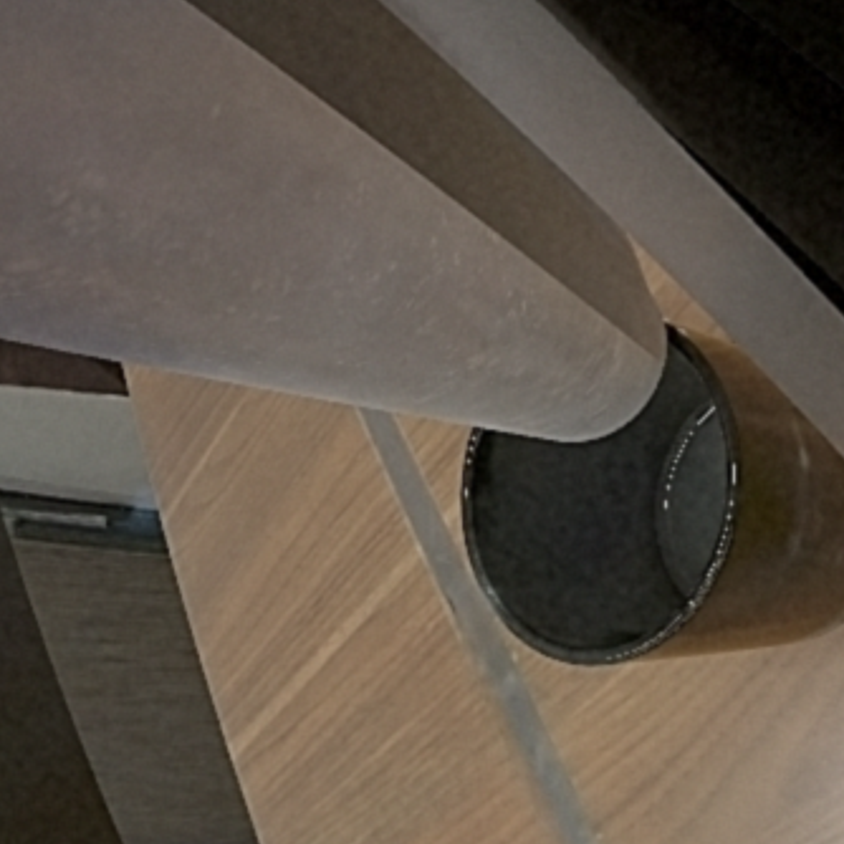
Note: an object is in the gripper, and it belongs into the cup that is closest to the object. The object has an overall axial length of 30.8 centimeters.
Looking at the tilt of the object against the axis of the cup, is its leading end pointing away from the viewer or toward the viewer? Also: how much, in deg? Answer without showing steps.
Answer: away, 28°
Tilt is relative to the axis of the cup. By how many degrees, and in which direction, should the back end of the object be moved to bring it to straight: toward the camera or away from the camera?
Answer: 28°, away from the camera
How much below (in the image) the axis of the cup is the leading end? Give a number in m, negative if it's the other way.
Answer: -0.0327
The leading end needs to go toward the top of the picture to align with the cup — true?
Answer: no
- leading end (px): (573,347)
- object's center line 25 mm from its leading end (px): (546,331)
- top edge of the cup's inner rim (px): (614,318)
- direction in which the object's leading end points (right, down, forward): [0.36, 0.13, 0.92]
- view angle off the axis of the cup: 40°
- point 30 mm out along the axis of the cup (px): (498,473)
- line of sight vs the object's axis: 16°
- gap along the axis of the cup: 0.0143 m
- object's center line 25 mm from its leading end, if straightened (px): (500,327)
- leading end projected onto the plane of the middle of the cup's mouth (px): (610,357)
